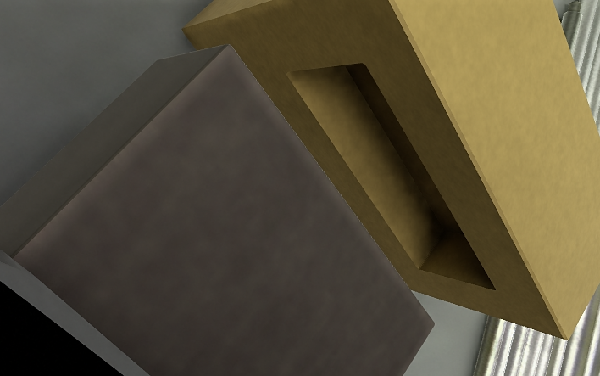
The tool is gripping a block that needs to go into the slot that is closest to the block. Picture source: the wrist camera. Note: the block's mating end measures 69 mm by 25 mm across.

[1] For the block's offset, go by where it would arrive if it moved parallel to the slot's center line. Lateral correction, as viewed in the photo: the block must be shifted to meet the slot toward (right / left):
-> Right

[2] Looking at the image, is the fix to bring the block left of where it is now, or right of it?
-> The fix is to bring it right.

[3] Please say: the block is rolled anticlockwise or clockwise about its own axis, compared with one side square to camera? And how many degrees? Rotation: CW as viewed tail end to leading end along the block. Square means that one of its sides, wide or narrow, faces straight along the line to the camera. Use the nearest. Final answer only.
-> 33° clockwise

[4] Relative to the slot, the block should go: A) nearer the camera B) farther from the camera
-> B

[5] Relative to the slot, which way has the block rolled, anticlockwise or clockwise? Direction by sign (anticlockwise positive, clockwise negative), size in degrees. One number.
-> 0

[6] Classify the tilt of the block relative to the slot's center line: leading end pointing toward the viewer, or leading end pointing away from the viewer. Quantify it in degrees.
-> 0°

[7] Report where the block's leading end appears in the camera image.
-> [308, 201]

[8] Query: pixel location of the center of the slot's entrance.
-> [396, 187]

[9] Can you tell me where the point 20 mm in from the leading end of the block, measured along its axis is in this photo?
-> [241, 285]

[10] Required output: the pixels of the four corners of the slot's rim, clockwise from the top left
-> [284, 72], [364, 62], [496, 290], [417, 268]

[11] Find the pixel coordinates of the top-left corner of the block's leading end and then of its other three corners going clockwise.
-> [157, 57], [230, 40], [437, 324], [353, 293]

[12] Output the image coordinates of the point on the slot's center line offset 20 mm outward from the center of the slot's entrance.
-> [348, 250]

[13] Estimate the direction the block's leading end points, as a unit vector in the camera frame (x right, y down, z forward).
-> [0.59, -0.73, 0.35]

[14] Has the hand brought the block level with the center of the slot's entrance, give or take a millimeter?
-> No

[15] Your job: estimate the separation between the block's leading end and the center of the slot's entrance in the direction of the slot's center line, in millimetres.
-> 24.8

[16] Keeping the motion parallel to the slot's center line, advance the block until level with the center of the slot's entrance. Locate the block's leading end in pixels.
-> [382, 113]

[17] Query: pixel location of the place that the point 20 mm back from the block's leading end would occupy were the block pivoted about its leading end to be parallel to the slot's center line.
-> [239, 283]
